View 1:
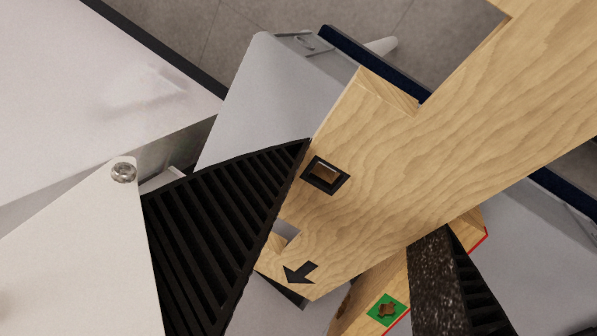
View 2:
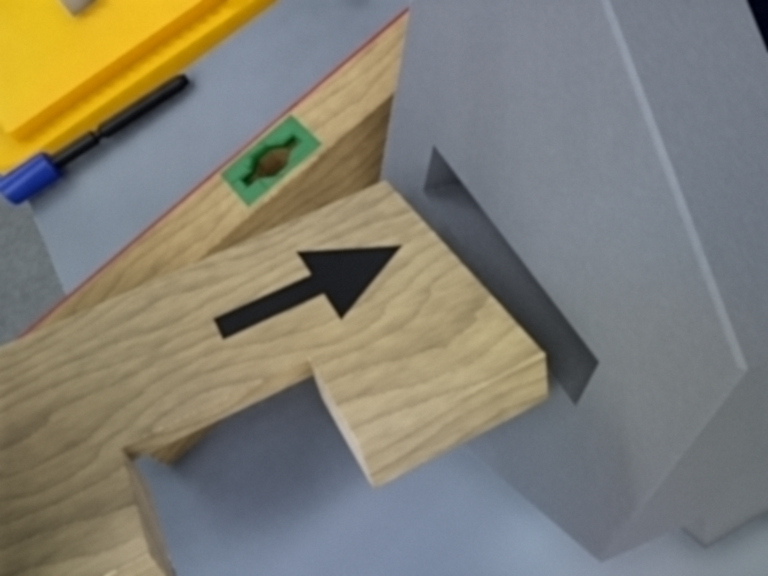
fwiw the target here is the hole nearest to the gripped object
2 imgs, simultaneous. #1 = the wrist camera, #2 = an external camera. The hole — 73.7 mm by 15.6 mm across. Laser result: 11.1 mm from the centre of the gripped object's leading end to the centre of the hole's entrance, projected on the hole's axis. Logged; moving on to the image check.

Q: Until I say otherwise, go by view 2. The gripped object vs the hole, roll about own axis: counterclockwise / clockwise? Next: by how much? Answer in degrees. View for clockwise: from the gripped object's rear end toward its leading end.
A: Counterclockwise, 11°

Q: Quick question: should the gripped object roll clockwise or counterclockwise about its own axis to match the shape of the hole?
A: Clockwise

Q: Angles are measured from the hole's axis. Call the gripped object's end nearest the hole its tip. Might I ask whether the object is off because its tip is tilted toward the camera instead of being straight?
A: Yes

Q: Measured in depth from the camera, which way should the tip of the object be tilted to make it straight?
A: Away from the camera

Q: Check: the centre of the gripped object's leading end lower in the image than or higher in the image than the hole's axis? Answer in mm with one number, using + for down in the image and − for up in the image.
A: 0.5

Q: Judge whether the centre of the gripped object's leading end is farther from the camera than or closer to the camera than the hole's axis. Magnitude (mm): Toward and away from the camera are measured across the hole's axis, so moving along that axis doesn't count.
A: 0.0 mm

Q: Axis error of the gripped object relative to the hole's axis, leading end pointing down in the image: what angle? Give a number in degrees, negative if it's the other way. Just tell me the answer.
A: -11

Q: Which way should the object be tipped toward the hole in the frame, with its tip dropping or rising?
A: dropping
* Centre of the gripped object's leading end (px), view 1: (276, 272)
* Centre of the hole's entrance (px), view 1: (273, 274)
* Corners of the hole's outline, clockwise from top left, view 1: (245, 238), (313, 294), (302, 311), (233, 253)
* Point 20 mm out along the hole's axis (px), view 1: (279, 271)
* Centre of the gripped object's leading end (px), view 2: (458, 276)
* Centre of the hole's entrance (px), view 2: (498, 264)
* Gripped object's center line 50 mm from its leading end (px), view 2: (257, 370)
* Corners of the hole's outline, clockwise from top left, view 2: (433, 144), (599, 362), (575, 406), (423, 191)
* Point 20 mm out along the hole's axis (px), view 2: (423, 283)
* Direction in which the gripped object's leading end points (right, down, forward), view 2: [0.89, -0.41, 0.21]
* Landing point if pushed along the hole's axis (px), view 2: (499, 266)
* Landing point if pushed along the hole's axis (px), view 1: (273, 273)
